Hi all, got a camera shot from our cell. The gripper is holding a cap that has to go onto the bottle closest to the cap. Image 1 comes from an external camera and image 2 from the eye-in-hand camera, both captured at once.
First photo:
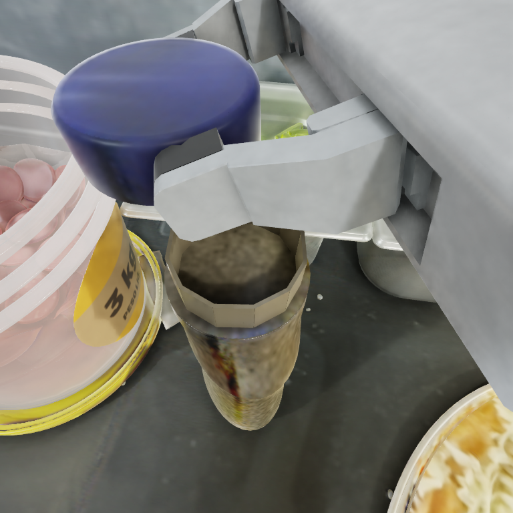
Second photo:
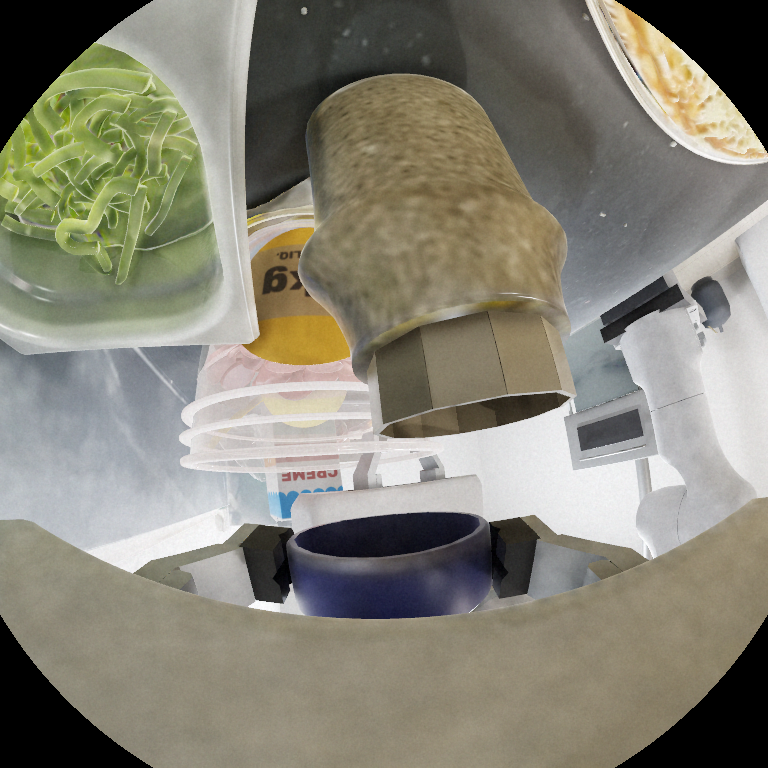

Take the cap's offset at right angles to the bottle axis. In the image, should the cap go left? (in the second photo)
No
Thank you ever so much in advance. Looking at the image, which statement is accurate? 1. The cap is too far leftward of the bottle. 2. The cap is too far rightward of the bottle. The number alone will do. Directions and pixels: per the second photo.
1
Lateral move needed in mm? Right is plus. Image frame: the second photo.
27 mm
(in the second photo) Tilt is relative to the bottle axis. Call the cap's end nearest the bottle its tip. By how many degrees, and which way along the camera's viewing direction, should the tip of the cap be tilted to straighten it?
2.5° away from the camera
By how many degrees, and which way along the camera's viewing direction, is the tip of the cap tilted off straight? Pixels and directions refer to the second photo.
2.5° toward the camera
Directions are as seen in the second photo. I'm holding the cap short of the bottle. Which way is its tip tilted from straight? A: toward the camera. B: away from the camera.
A
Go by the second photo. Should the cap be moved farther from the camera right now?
No
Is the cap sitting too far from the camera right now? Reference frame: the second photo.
Yes
